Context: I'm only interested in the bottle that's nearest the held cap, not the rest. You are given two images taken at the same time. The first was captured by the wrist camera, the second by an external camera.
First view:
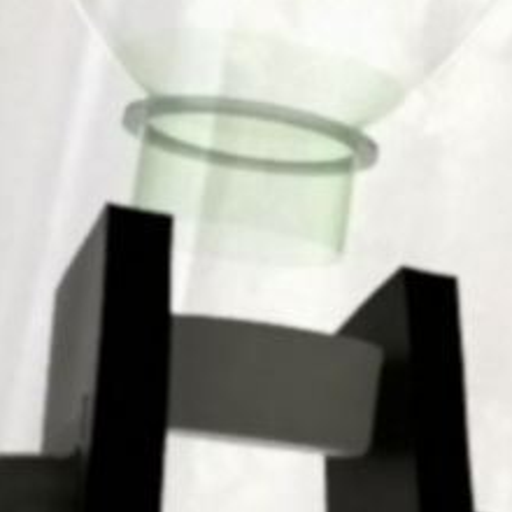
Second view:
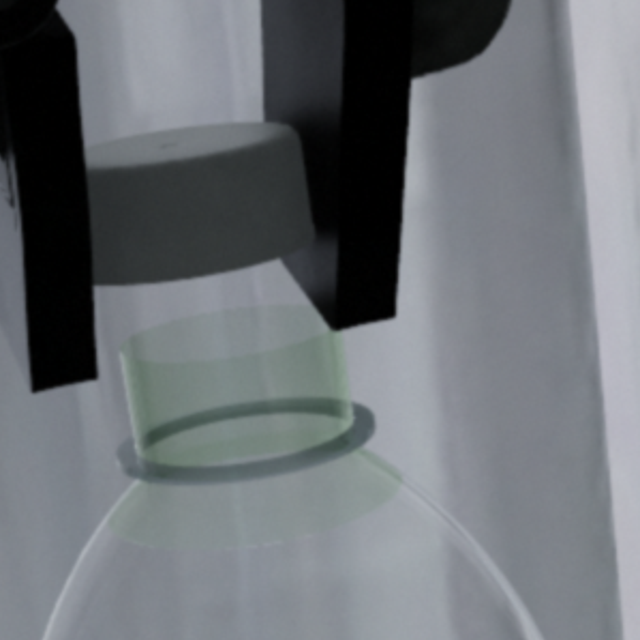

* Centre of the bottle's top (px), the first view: (249,146)
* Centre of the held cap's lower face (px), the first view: (254,336)
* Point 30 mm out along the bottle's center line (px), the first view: (207,421)
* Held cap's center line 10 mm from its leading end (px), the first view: (241,429)
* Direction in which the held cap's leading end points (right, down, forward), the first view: [0.12, -0.97, 0.21]
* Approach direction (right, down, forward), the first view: [0.14, -0.97, 0.19]
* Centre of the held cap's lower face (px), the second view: (185,252)
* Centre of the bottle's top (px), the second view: (244,431)
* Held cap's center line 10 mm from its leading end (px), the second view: (170,156)
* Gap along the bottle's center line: 20.4 mm
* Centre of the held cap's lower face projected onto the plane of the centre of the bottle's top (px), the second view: (213,439)
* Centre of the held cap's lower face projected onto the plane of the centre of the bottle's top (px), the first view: (282,152)

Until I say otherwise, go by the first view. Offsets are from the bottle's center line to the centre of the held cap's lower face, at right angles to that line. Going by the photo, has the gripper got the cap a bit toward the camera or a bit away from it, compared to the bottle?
A bit away from the camera, 0.7 mm.

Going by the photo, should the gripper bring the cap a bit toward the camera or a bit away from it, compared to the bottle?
A bit toward the camera, 0.7 mm.
